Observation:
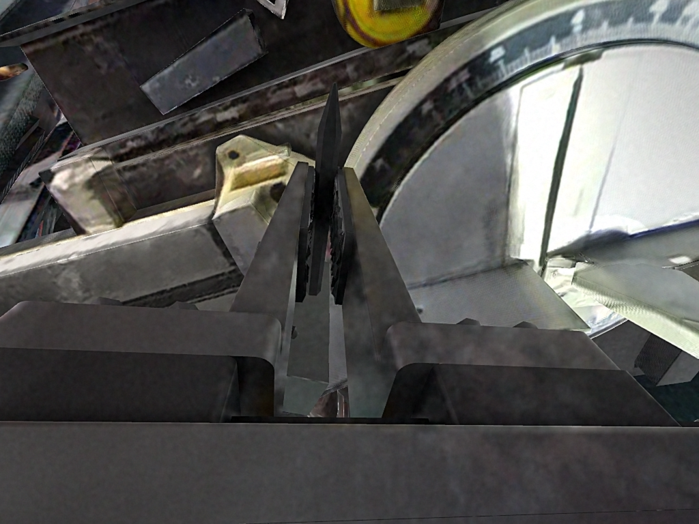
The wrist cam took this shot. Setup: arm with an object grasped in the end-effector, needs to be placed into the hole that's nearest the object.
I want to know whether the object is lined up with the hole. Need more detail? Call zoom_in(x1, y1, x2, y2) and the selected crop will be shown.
zoom_in(240, 220, 370, 350)
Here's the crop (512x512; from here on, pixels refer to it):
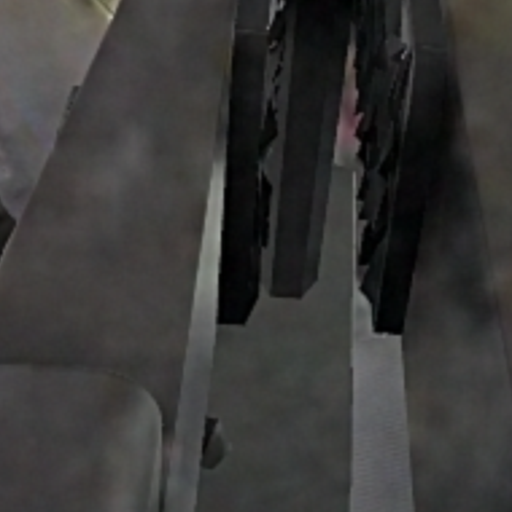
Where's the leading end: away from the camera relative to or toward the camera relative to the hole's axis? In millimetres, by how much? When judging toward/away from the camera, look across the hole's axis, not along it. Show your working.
Leading end at (286,279), hole at (198,440)
Gap along the axis ≈ 31.4 mm
Pushed straight in, it lands at (214,431)
Its miss has a component of 14.2 px away from the camera
Scale that way ≈ 5.47 px/mm
Offset = 14.2 / 5.47 = 2.6 mm
Answer: Away, 2.6 mm
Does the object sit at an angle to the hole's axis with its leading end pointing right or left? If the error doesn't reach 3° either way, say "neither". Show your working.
Leading end at (286,279)
30 mm back along its center line: (305,108)
If it were straight, that would be at (371,99)
The difference has a component of 56.0 px left
At about 8.86 px/mm, that's 56.0 / 8.86 = 6.3 mm
Its rear end leans asin(6.3 / 30) = 12° that way, so its leading end points right
Answer: Right
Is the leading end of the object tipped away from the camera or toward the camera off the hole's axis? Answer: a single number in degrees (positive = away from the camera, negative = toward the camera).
11
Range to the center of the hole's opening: 17.9 cm
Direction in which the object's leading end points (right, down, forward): [-0.15, 0.70, 0.69]
